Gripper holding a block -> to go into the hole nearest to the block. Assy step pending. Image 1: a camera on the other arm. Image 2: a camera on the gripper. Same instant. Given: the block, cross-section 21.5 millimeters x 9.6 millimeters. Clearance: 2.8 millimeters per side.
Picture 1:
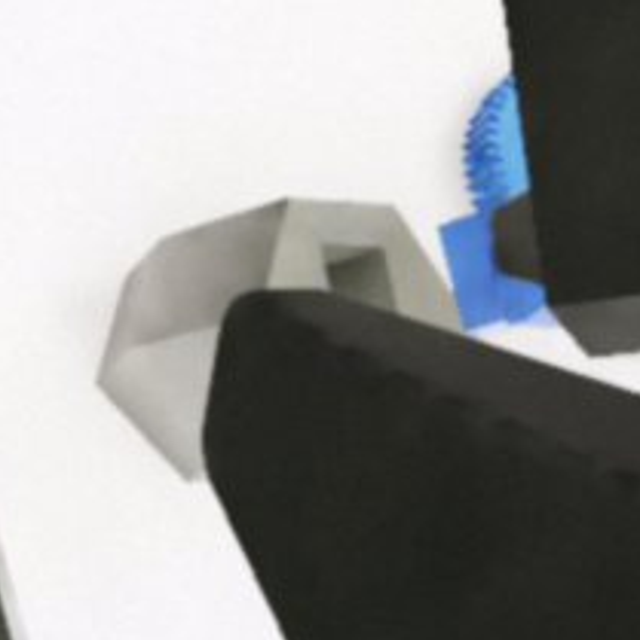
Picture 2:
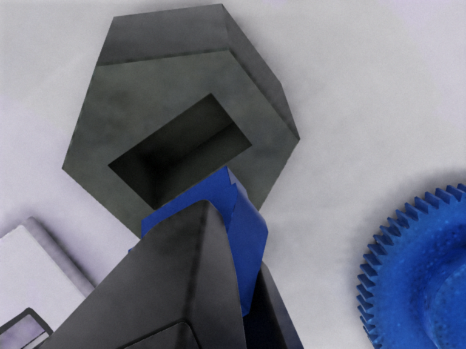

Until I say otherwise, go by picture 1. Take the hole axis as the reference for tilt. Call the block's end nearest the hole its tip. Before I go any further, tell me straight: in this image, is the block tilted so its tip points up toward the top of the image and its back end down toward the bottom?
No
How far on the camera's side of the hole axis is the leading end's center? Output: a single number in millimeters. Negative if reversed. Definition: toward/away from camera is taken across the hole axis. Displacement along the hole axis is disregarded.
-1.3
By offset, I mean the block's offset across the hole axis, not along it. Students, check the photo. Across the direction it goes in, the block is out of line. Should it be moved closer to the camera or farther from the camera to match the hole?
Closer
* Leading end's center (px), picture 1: [464, 280]
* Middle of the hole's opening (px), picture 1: [368, 319]
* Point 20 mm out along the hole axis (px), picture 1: [469, 294]
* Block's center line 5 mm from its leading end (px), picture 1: [491, 271]
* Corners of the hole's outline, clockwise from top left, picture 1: [319, 242], [383, 246], [417, 396], [352, 394]
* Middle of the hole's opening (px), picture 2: [180, 155]
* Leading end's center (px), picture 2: [193, 205]
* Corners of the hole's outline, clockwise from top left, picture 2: [107, 165], [210, 92], [254, 145], [154, 210]
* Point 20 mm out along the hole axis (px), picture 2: [179, 213]
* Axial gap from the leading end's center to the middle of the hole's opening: 19.1 mm
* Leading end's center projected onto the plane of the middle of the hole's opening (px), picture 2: [193, 150]
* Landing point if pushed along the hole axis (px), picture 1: [368, 304]
